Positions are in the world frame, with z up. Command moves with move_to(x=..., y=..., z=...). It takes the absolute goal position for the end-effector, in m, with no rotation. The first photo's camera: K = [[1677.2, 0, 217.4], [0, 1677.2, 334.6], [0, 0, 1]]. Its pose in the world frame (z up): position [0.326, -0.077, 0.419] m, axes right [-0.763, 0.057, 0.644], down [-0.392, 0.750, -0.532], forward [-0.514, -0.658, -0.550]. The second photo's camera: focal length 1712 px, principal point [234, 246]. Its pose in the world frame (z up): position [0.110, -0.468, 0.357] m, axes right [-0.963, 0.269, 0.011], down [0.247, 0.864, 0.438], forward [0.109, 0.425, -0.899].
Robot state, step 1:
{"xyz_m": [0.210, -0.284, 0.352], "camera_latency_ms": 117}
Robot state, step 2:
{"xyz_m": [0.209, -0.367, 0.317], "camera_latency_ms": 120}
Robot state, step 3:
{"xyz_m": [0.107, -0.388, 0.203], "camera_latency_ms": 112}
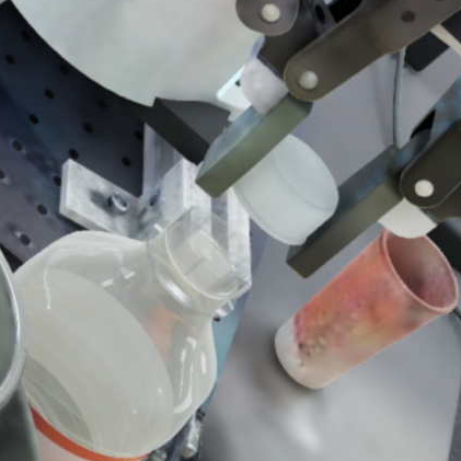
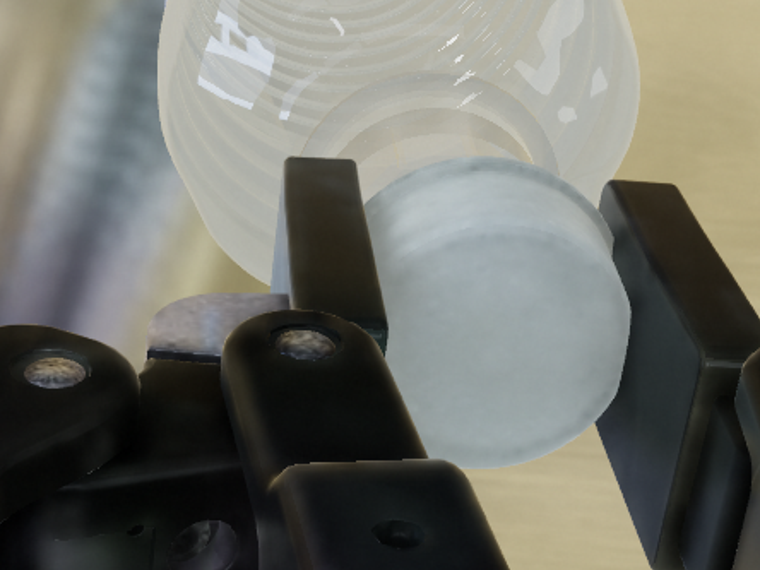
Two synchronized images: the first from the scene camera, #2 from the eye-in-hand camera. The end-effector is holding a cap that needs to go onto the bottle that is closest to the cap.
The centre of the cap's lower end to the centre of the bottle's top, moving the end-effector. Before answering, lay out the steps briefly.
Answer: Now at [0.107, -0.388, 0.203]
Move by [0.002, 0.003, -0.018]
x: 0.107 + 0.002 = 0.109
y: -0.388 + 0.003 = -0.385
z: 0.203 - 0.018 = 0.185
Answer: move_to(x=0.109, y=-0.385, z=0.185)
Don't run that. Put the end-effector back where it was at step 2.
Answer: move_to(x=0.209, y=-0.367, z=0.317)
